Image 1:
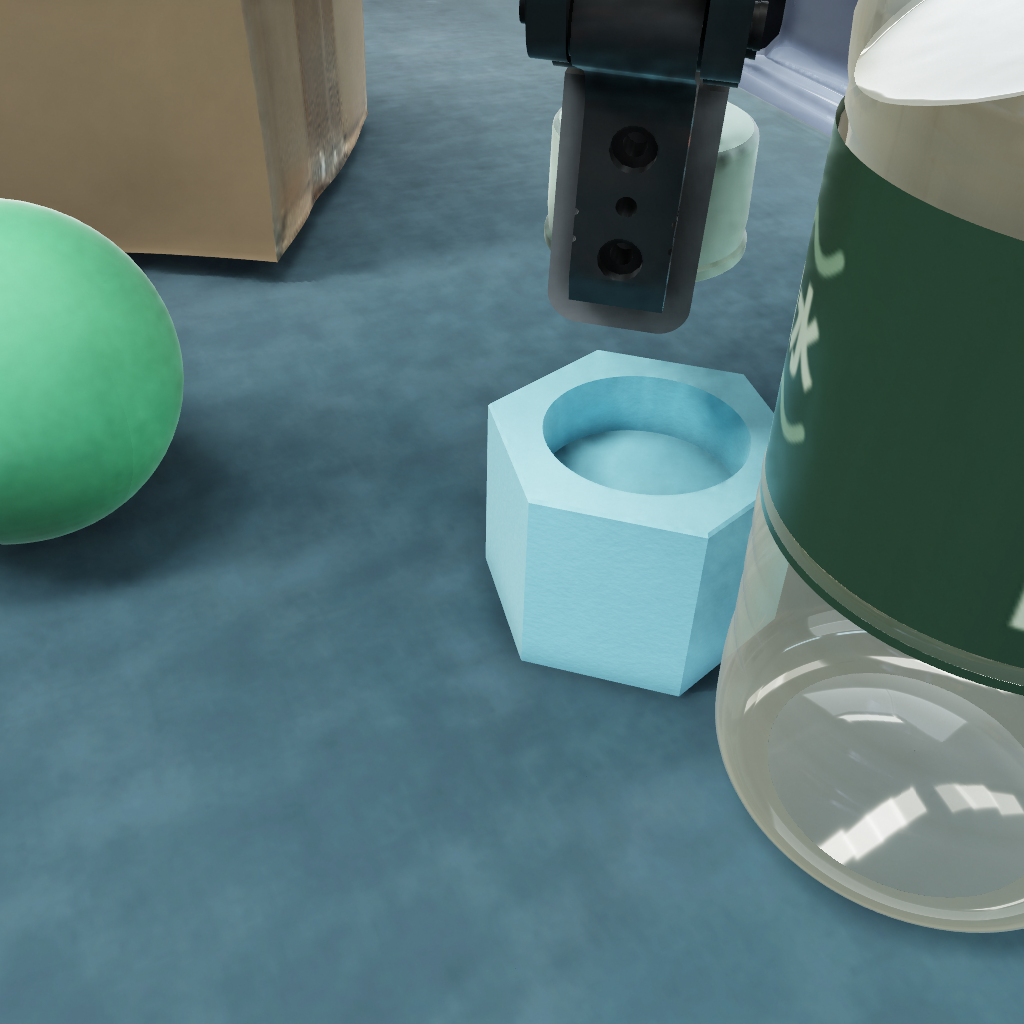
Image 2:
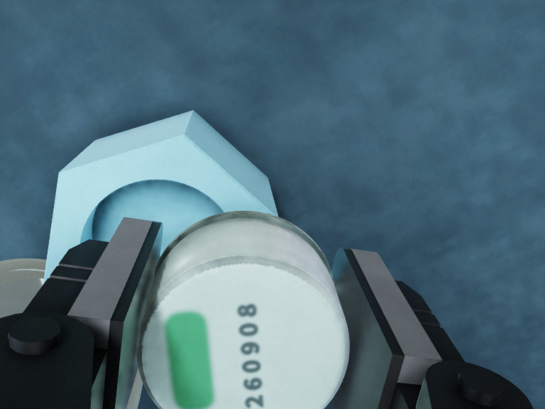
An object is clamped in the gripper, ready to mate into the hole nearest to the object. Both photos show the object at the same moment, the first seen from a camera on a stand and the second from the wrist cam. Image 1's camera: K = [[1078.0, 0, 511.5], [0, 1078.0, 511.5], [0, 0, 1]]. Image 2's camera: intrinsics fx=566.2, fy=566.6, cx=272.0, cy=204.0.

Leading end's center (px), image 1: (644, 238)
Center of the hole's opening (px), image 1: (646, 431)
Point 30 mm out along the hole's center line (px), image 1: (666, 270)
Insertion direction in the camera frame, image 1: [-0.03, 0.78, 0.63]
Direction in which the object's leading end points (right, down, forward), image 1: [-0.02, 0.77, 0.64]
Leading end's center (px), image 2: (243, 297)
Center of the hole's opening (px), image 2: (160, 254)
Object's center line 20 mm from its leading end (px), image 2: (244, 357)
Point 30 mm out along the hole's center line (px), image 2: (141, 320)
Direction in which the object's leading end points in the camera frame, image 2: [-0.06, -0.29, 0.95]
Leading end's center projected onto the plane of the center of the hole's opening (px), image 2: (239, 243)
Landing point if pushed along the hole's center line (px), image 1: (628, 374)
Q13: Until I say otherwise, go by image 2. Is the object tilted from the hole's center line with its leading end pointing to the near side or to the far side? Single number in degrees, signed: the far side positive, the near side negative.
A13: 0
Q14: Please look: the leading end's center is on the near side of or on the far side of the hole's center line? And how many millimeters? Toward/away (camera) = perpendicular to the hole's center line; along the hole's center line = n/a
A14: Near side, 4.8 mm
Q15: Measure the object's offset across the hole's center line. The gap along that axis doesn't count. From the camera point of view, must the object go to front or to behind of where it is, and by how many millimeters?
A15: To behind, 4.8 mm
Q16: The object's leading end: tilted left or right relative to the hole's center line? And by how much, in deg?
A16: Right, 1°
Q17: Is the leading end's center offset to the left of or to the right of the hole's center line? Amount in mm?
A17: Right, 17.7 mm
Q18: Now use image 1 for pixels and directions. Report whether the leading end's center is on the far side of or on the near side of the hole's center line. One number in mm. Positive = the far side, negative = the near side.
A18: 17.8
